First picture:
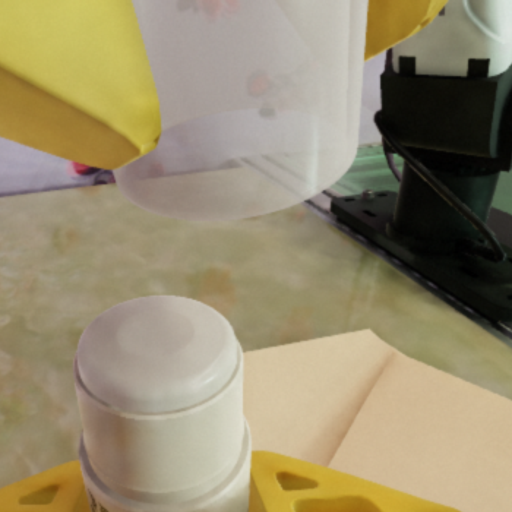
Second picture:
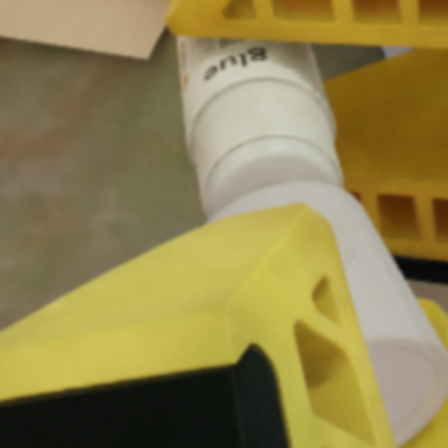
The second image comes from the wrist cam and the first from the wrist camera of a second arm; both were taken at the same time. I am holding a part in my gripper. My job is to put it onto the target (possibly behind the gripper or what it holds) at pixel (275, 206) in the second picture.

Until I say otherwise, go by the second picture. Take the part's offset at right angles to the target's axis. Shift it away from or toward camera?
Away

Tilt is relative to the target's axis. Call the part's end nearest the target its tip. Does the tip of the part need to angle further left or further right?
Further right

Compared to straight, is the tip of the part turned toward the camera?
Yes

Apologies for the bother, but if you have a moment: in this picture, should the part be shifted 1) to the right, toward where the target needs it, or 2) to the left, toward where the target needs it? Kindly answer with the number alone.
1

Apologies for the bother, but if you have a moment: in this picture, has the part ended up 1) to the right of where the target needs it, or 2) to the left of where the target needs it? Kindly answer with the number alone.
2

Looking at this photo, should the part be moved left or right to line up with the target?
It should be moved right.
